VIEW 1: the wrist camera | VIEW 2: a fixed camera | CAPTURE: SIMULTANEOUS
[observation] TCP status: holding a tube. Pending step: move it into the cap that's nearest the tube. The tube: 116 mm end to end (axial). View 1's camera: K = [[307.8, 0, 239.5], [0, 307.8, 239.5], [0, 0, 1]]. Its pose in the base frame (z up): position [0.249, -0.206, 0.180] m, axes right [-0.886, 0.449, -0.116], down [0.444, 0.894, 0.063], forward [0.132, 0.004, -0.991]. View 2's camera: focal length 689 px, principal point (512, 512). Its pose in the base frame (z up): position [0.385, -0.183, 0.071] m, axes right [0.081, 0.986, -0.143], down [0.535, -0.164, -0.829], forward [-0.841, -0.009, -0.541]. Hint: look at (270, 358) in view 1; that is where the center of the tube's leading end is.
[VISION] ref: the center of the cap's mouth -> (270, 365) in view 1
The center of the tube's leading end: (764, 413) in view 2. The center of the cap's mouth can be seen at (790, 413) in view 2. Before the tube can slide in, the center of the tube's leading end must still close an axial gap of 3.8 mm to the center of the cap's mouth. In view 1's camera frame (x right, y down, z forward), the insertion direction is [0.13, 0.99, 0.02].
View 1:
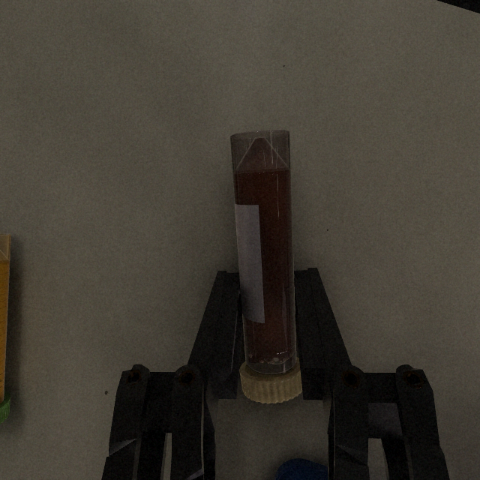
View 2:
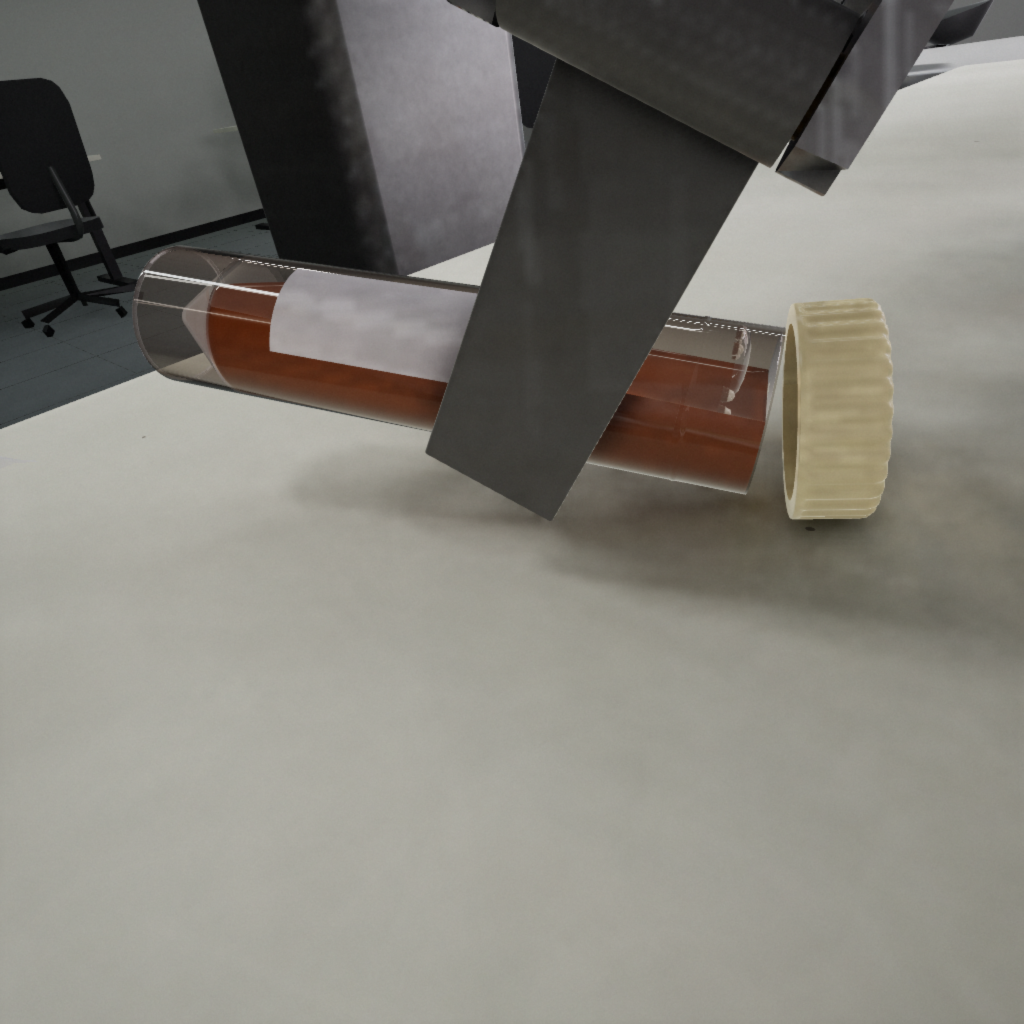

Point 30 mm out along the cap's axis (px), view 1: (263, 311)
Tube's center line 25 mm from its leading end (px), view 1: (268, 316)
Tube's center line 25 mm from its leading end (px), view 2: (615, 387)
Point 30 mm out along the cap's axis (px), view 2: (605, 420)
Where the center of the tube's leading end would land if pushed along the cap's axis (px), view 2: (789, 412)
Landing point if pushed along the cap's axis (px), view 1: (271, 365)
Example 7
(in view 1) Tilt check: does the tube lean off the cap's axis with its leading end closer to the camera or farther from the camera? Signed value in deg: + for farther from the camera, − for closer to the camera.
12
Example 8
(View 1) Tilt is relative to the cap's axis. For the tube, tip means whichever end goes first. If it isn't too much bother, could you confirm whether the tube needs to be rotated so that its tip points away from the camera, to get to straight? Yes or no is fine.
No
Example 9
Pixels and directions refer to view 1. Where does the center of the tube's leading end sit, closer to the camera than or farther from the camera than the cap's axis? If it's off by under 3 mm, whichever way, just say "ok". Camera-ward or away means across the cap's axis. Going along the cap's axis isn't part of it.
ok
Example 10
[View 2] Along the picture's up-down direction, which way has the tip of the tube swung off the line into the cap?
Downward
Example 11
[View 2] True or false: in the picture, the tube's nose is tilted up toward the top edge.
False
